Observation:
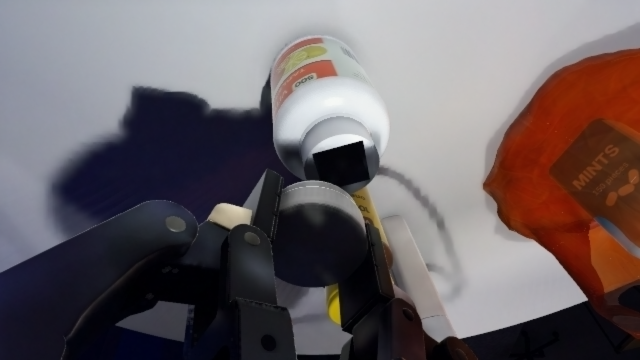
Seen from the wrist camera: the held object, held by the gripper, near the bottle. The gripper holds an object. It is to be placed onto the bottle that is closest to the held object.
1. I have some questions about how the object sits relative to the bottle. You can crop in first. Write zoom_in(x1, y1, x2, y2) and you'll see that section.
zoom_in(180, 60, 440, 320)
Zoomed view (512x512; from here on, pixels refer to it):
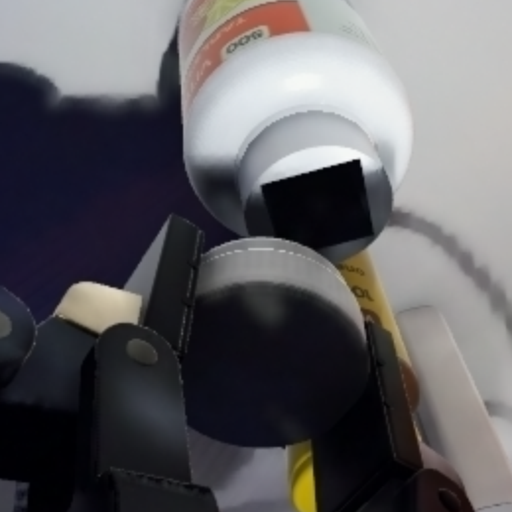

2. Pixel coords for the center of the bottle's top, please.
(319, 211)

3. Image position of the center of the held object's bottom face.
(262, 315)

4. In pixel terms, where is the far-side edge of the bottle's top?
(329, 265)

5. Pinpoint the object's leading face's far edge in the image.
(278, 383)

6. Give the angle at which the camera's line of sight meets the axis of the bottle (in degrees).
38 degrees

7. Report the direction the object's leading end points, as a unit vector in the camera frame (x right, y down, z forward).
[0.00, -0.50, 0.87]

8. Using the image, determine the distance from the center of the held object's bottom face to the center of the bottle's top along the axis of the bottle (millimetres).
17.7 mm

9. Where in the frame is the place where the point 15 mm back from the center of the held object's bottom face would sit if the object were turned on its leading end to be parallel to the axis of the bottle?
(272, 373)

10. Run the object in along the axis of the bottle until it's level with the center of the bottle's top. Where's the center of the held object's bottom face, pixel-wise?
(253, 258)

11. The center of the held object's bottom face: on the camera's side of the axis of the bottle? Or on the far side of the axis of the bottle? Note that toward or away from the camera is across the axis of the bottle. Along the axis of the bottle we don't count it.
Far side

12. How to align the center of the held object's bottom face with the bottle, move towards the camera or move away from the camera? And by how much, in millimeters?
Towards, 8.8 mm

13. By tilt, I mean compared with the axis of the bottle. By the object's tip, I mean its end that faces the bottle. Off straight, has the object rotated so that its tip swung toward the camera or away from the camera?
Away from the camera

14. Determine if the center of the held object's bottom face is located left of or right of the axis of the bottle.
Left

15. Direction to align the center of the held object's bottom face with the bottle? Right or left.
Right

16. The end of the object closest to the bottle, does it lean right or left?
It leans right.

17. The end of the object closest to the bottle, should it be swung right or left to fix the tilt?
It should be swung left.
